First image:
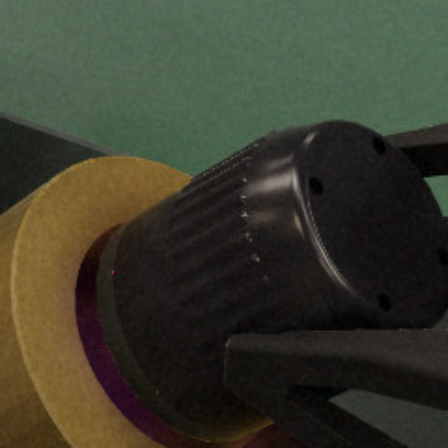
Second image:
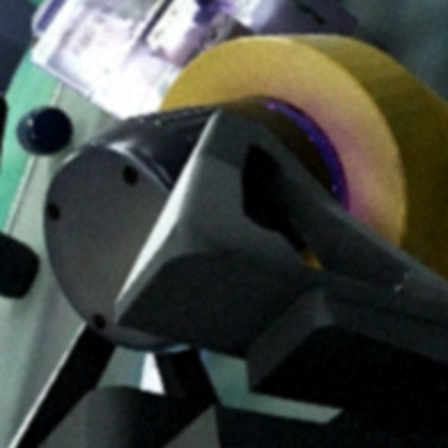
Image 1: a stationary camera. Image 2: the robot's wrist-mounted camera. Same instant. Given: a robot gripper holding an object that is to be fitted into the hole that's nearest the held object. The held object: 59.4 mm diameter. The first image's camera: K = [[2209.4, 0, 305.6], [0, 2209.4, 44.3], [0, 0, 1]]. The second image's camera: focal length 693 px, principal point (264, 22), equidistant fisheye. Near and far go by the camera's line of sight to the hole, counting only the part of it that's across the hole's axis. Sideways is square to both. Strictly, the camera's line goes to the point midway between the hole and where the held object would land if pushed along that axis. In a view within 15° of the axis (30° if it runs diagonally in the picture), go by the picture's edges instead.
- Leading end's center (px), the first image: (185, 328)
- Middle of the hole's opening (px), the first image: (177, 336)
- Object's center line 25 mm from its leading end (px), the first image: (258, 288)
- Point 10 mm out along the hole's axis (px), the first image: (204, 319)
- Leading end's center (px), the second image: (258, 191)
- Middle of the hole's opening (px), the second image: (260, 192)
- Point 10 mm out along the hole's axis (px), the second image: (241, 199)
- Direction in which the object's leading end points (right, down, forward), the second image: [0.51, -0.03, 0.86]
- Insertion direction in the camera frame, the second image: [0.55, 0.00, 0.83]
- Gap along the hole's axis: 2.2 mm
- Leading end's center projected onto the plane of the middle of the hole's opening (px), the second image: (262, 189)
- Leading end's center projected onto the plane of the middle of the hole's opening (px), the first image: (179, 332)

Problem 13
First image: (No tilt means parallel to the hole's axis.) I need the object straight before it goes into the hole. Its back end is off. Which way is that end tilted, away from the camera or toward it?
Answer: Away from the camera.

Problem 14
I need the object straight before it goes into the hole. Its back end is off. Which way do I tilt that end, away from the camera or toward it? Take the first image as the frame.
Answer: Toward the camera.

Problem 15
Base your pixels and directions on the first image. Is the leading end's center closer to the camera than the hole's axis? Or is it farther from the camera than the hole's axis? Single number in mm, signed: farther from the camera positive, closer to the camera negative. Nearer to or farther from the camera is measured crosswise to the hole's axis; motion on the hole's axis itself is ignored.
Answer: 1.2

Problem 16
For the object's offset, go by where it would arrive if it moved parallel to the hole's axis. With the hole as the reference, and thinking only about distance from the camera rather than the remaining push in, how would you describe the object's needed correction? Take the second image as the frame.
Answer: Further from the camera

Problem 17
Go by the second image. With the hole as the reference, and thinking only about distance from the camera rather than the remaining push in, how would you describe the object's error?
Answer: Closer to the camera than the target
